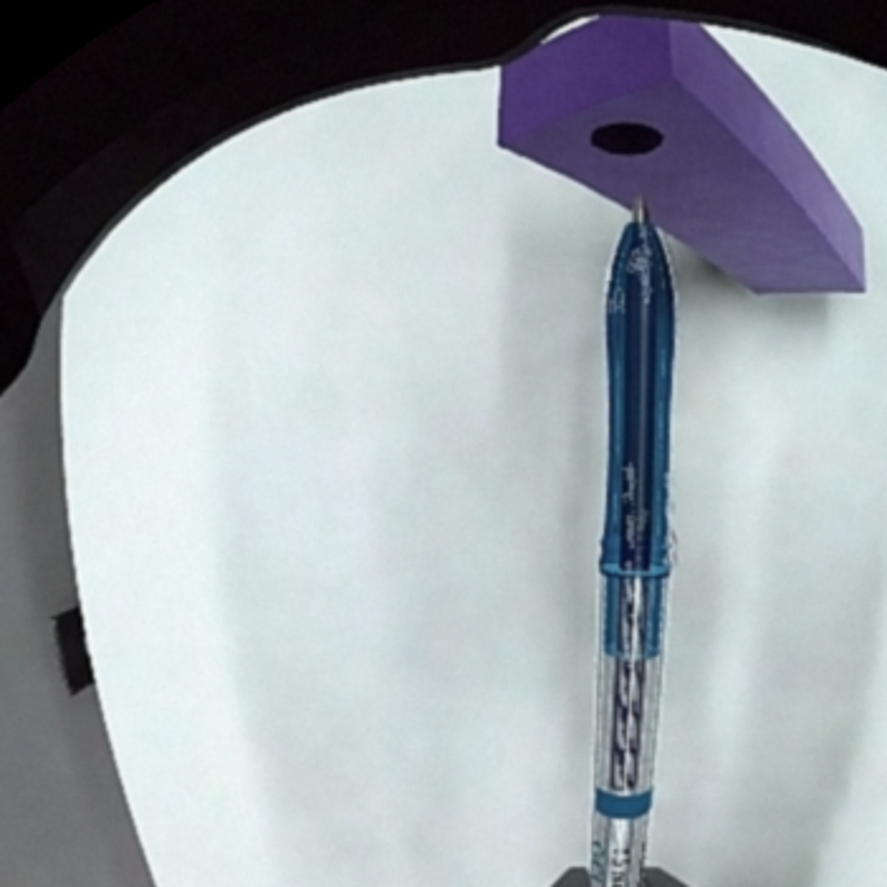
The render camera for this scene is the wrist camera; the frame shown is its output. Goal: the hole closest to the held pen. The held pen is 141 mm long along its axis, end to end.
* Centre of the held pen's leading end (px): (639, 194)
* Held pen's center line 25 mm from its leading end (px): (640, 354)
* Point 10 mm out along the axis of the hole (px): (628, 191)
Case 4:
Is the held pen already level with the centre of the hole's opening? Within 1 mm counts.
No
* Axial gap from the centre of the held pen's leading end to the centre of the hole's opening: 12.9 mm
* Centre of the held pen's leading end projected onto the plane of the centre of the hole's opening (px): (638, 125)
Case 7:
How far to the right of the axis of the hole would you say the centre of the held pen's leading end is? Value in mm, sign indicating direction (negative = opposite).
1.6
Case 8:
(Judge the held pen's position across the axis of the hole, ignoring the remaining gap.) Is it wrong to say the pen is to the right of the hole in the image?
No
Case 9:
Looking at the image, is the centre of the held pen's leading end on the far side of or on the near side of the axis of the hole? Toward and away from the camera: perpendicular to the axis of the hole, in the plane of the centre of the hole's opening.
Near side
